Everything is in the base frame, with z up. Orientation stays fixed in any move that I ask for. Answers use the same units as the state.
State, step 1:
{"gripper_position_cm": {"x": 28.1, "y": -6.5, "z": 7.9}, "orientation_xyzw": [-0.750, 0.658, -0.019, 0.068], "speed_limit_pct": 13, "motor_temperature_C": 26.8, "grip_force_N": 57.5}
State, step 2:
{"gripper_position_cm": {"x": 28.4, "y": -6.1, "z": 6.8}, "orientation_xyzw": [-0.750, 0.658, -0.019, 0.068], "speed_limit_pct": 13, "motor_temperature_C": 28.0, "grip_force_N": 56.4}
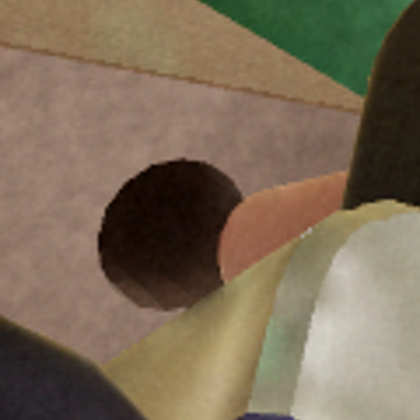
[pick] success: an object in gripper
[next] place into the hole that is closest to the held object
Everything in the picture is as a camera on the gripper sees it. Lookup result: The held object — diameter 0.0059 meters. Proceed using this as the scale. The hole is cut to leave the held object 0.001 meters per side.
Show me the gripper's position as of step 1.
{"x": 28.1, "y": -6.5, "z": 7.9}

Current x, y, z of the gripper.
{"x": 28.4, "y": -6.1, "z": 6.8}
